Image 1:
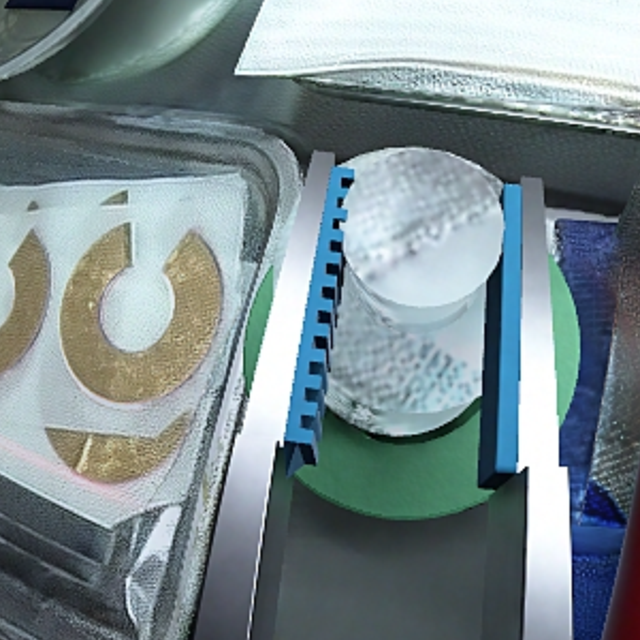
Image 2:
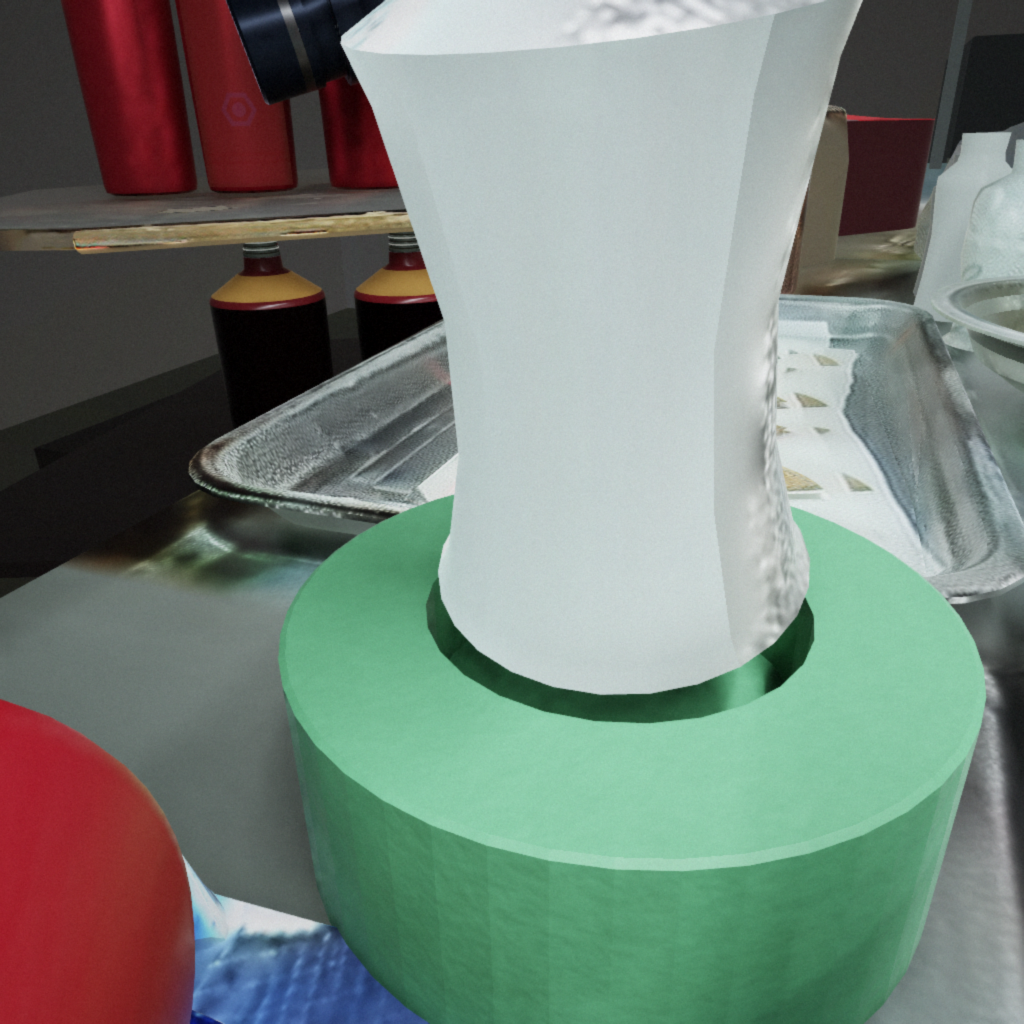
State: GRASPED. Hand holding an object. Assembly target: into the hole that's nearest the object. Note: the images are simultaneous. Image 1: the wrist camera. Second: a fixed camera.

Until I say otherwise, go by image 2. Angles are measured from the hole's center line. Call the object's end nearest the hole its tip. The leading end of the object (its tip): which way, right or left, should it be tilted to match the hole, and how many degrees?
Left, 4°

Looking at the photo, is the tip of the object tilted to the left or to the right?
To the right.

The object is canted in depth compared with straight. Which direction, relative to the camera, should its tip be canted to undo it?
Toward the camera

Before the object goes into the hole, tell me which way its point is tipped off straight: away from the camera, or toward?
Away

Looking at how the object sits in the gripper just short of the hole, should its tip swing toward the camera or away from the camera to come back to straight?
Its tip should swing 13° toward the camera.
